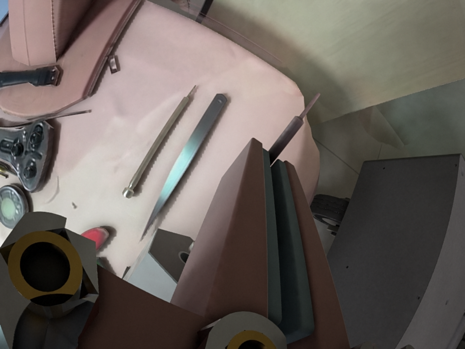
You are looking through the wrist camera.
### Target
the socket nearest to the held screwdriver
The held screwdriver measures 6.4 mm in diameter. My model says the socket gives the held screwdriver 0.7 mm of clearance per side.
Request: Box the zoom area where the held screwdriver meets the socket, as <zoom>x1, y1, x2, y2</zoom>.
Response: <zoom>140, 220, 240, 320</zoom>
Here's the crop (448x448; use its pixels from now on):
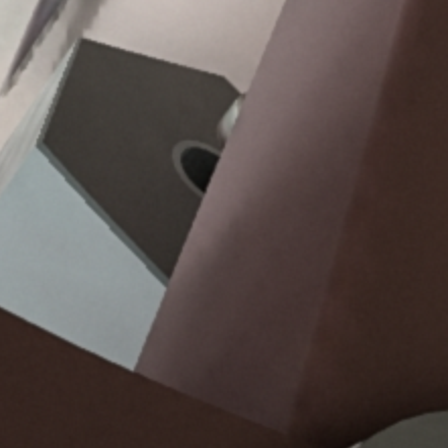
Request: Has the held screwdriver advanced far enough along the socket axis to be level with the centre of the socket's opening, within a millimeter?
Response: No
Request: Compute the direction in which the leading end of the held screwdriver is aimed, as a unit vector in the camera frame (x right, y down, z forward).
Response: [-0.57, 0.76, 0.32]
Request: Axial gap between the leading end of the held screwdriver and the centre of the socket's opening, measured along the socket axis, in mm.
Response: 4.7 mm
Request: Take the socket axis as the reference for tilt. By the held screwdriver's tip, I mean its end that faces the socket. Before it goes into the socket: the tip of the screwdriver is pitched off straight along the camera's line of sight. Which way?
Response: Away from the lens
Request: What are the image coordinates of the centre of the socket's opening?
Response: [212, 174]
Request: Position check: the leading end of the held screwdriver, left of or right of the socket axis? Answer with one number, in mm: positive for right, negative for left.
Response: +0.3
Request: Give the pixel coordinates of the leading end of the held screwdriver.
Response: [240, 146]
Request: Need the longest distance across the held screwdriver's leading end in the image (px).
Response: 63
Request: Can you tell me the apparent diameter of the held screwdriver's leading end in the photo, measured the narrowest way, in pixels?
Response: 40
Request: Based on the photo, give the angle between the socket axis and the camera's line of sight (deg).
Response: 59
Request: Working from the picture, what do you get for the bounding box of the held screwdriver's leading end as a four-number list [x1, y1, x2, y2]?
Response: [212, 121, 267, 171]
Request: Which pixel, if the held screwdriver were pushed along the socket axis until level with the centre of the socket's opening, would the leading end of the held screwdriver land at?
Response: [215, 176]
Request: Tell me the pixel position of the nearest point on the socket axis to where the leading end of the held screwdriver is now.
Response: [237, 144]
